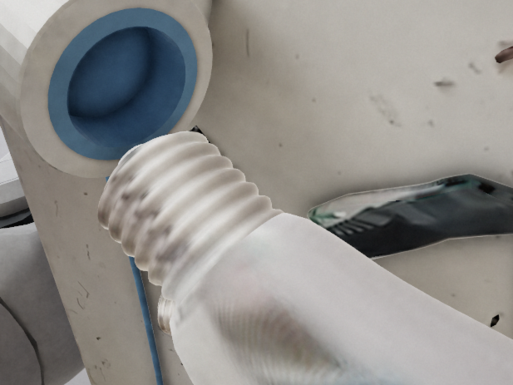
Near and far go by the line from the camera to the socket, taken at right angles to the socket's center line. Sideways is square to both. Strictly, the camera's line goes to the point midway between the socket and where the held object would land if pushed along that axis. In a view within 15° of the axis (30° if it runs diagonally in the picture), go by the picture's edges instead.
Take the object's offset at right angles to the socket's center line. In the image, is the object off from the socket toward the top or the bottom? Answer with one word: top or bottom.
bottom
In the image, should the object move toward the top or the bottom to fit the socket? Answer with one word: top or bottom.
top
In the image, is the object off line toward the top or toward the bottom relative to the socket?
Toward the bottom
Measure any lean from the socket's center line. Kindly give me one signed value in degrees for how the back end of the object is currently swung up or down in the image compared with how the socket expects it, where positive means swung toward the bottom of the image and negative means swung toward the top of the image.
+4°
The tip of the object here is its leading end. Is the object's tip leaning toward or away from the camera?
It's leaning toward the camera.
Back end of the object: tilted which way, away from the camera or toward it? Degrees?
Away from the camera, 9°
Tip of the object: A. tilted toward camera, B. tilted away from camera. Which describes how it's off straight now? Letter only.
A
